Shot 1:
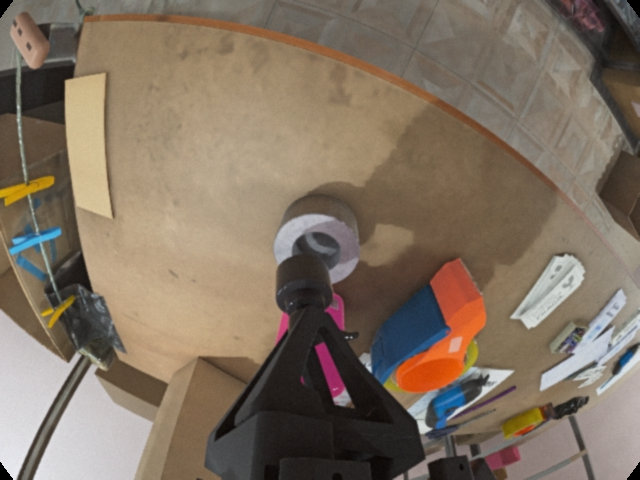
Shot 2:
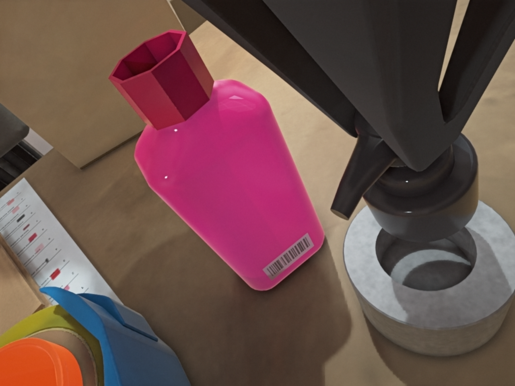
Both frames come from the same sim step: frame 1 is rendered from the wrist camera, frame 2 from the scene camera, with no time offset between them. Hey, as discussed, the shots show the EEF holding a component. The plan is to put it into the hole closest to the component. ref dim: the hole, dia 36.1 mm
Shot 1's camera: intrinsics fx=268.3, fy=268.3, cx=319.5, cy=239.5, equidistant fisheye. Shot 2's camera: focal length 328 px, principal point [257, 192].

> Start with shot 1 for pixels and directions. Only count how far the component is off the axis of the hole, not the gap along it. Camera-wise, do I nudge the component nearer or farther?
nearer
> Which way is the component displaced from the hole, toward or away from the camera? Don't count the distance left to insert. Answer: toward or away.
away
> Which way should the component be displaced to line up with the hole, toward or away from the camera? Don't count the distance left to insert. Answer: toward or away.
toward
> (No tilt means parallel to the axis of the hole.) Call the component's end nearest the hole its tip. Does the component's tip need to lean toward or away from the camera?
It needs to lean away from the camera.
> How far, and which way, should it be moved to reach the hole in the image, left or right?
7 mm right
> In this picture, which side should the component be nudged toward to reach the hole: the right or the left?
It should be nudged toward the right.
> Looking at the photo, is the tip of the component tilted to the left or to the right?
To the left.
